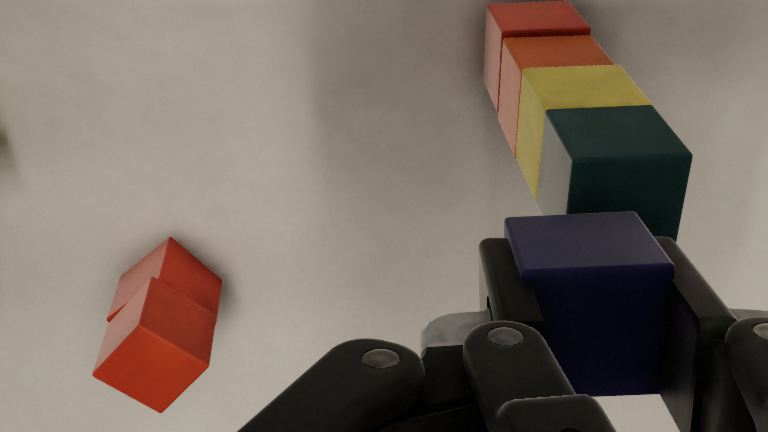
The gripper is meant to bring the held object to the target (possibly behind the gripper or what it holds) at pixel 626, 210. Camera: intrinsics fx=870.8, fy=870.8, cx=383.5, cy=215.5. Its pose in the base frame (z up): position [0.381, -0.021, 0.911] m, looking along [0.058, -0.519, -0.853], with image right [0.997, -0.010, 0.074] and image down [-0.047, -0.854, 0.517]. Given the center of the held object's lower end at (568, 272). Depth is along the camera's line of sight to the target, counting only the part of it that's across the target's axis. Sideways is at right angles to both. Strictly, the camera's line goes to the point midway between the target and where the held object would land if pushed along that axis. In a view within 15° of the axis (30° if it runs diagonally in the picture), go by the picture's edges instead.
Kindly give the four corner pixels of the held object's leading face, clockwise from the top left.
(503, 215), (636, 209), (629, 326), (504, 331)
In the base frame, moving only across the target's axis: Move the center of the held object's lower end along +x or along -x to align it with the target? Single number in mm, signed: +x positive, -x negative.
15.9
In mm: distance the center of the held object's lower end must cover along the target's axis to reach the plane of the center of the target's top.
15.1 mm
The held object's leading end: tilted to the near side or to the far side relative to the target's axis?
Far side
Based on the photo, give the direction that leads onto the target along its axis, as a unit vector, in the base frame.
[0.00, 0.00, -1.00]
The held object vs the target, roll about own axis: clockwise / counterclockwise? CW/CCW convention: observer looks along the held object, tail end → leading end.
Counterclockwise
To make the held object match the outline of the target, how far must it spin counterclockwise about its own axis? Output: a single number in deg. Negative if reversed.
-2
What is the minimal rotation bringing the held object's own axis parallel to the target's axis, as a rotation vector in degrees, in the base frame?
[10, 5, 0]
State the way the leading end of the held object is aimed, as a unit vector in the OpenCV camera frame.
[0.01, -0.36, 0.93]
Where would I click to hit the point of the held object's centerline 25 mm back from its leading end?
(595, 333)
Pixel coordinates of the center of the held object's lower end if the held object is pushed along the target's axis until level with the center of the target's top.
(550, 231)
